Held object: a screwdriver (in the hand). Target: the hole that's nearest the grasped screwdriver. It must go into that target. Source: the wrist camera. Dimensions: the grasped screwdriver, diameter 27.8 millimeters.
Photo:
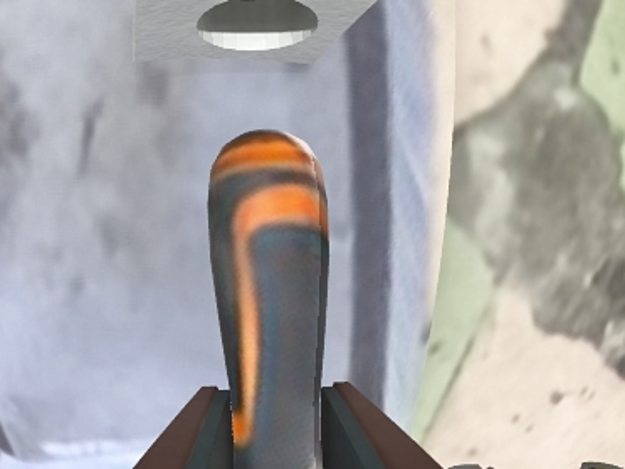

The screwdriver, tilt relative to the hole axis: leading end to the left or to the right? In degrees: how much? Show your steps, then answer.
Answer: Leading end at (264, 137)
50 mm back along its center line: (273, 332)
If it were straight, that would be at (275, 331)
The difference has a component of 2.1 px to the left
At about 4.15 px/mm, that's 2.1 / 4.15 = 0.5 mm
Its tail end leans asin(0.5 / 50) = 1° that way, so its leading end points to the right
=> 1° right
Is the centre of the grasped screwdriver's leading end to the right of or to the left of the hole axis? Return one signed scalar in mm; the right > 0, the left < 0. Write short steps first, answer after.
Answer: Leading end at (264, 137), hole at (257, 25)
Gap along the axis ≈ 34.1 mm
Pushed straight in, it lands at (256, 26)
Its miss has a component of 1.1 px to the left
Scale that way ≈ 4.05 px/mm
Offset = 1.1 / 4.05 = 0.3 mm
=> -0.3
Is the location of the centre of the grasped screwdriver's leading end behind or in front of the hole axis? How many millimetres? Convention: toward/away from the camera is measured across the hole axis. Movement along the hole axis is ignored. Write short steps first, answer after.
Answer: Leading end at (264, 137), hole at (257, 25)
Gap along the axis ≈ 34.1 mm
Pushed straight in, it lands at (256, 26)
Its miss has a component of 1.1 px away from the viewer
Scale that way ≈ 1.79 px/mm
Offset = 1.1 / 1.79 = 0.6 mm
=> 0.6 mm behind
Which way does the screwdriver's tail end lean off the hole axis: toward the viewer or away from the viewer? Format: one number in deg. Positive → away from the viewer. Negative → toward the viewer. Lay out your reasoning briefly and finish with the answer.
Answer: If it were straight, the screwdriver would be seen about 72° from end-on
It's seen about 64° from end-on
Its tail end leans 72 - 64 = 8° toward the viewer, so its leading end points away from the viewer
=> -8
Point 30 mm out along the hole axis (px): (264, 122)
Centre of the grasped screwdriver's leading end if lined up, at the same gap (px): (265, 136)
